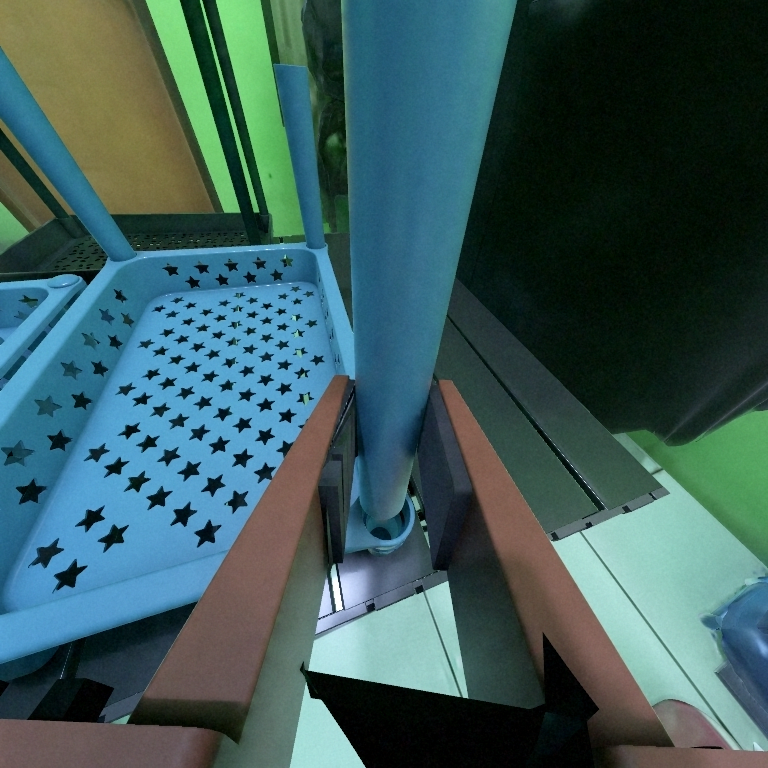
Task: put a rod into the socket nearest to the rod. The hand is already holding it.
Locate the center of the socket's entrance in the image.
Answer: (386, 512)
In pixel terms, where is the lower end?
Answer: (381, 498)
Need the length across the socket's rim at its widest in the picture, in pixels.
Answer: 53 px
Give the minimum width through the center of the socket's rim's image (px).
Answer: 48 px
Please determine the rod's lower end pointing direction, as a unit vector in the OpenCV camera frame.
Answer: [-0.05, 0.80, 0.60]
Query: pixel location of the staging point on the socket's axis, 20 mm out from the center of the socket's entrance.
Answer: (389, 497)
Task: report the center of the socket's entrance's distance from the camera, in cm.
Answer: 11.5 cm
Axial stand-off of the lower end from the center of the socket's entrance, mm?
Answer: Hard to tell when looking along the axis: about 0 to 12 mm. A look from the side would help.
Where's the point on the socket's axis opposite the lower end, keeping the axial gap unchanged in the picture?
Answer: (387, 508)
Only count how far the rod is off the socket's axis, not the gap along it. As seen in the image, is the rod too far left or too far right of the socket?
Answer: Too far left
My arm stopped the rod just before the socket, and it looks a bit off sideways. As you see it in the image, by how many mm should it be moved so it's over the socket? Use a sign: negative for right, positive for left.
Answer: -2.1 mm
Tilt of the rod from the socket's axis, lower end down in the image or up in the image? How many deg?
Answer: Down, 14 degrees
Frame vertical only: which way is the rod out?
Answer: Toward the top
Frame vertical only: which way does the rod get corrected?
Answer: Toward the bottom
